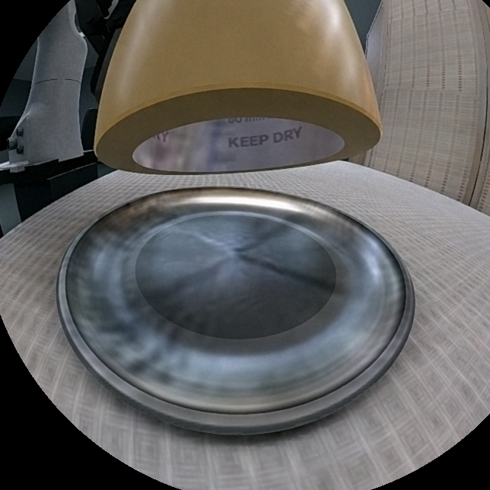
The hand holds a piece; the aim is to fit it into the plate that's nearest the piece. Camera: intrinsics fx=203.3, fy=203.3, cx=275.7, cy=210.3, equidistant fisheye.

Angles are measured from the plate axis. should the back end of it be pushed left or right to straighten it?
right
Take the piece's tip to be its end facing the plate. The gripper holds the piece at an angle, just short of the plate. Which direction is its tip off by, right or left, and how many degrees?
Right, 8 degrees
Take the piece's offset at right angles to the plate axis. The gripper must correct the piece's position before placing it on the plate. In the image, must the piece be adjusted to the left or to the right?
To the right
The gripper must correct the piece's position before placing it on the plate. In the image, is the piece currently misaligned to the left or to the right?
To the left
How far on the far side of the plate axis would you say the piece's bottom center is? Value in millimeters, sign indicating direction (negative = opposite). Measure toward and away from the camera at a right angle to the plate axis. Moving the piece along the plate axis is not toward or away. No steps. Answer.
1
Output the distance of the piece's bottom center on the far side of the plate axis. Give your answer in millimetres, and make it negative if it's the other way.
1
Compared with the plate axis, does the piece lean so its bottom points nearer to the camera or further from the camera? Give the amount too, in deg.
nearer, 18°
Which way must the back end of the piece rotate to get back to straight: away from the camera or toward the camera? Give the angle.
Toward the camera, 18°
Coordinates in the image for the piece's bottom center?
(238, 156)
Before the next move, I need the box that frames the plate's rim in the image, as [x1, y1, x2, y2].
[65, 186, 405, 408]
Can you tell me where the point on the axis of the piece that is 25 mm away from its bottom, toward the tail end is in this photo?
(237, 96)
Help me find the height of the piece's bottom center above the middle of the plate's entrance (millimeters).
28 mm
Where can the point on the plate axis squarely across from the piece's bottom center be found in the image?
(242, 157)
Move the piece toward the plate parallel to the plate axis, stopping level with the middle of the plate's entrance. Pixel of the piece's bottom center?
(234, 228)
